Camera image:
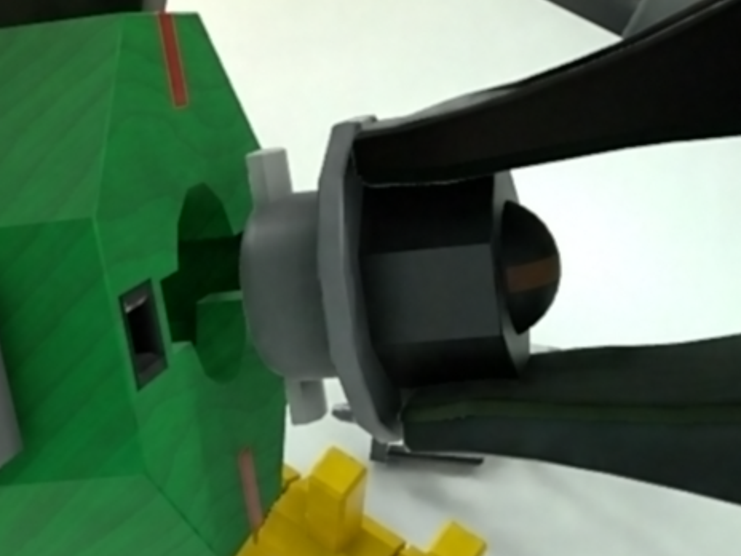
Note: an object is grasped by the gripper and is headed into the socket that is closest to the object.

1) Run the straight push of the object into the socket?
Not yet. Swing the object's back end 4° away from the viewer, pivoting on its leading end. Move the object 1.4 mm toward the top of the picture and 5.0 mm toward the viewer. Then push it straight in.
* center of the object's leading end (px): (269, 290)
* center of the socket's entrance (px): (212, 284)
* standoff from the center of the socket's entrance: 5.8 mm
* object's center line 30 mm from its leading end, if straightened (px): (499, 266)
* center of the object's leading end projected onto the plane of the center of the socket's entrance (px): (226, 294)
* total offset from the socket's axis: 5.2 mm
